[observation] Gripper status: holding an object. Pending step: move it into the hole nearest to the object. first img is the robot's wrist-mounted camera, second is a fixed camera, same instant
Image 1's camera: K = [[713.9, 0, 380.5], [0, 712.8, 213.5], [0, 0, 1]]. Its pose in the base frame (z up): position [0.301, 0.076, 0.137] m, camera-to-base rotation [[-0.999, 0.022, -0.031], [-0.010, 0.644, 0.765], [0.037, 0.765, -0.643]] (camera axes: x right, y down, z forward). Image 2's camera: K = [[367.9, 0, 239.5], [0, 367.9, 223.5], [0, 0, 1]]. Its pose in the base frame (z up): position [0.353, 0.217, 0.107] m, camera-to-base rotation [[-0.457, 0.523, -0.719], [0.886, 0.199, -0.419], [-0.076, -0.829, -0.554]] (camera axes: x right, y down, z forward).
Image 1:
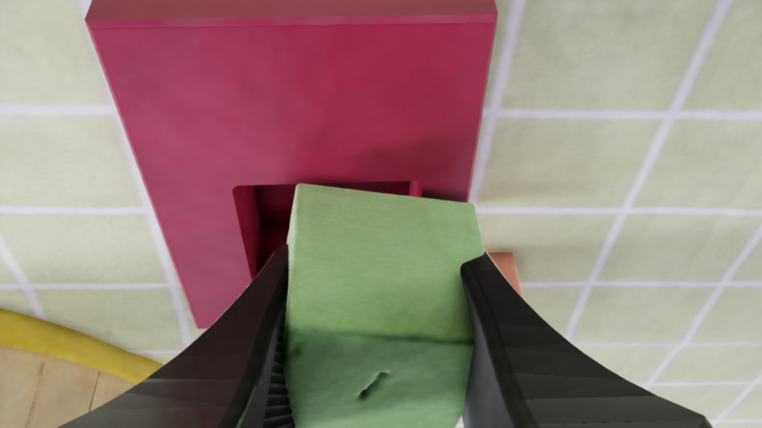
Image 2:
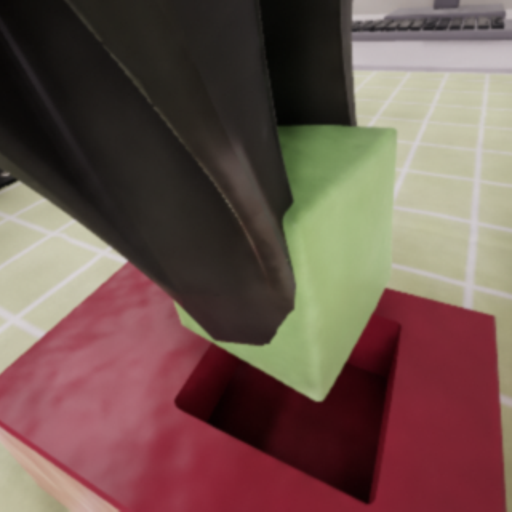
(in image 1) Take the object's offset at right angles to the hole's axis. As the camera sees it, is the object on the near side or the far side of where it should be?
the near side

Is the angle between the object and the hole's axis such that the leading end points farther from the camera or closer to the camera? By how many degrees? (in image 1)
farther, 5.1 degrees

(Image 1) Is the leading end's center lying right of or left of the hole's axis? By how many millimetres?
right, 8.6 mm

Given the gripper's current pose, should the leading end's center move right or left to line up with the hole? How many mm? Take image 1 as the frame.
left, 8.6 mm

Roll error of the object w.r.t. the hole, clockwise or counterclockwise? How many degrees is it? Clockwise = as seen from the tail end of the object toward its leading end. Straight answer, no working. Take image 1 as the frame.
clockwise, 10.9 degrees

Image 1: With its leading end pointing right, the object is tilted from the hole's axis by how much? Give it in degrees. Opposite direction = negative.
+0.8
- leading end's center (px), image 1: (371, 252)
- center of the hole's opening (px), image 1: (331, 240)
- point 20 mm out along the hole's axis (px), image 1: (330, 318)
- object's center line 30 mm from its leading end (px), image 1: (373, 376)
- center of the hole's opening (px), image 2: (297, 360)
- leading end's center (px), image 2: (287, 299)
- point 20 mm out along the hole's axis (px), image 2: (298, 290)
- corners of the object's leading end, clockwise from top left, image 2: (177, 322), (268, 238), (397, 276), (321, 404)
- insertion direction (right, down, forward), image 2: [0.08, 0.83, 0.55]
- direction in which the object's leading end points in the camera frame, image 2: [0.16, 0.84, 0.52]
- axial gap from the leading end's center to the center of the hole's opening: 7.5 mm
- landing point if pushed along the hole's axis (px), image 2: (288, 322)
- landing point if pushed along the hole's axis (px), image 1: (370, 224)

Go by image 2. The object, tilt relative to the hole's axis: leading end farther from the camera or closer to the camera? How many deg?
closer, 1.1 degrees
